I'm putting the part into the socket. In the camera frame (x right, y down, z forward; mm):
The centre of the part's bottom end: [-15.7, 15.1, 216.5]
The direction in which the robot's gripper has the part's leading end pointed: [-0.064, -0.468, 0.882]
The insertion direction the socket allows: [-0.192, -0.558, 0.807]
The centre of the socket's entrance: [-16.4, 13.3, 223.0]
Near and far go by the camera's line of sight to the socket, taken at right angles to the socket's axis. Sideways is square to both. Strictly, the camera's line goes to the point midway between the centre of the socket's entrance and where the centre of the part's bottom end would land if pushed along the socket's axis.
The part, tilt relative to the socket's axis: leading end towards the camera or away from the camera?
Away

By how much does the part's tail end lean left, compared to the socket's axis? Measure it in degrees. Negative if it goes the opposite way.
6.4

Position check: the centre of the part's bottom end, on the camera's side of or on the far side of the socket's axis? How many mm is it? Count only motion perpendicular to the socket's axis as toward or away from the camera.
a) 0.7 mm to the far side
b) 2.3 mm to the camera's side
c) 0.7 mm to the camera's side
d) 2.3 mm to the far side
b
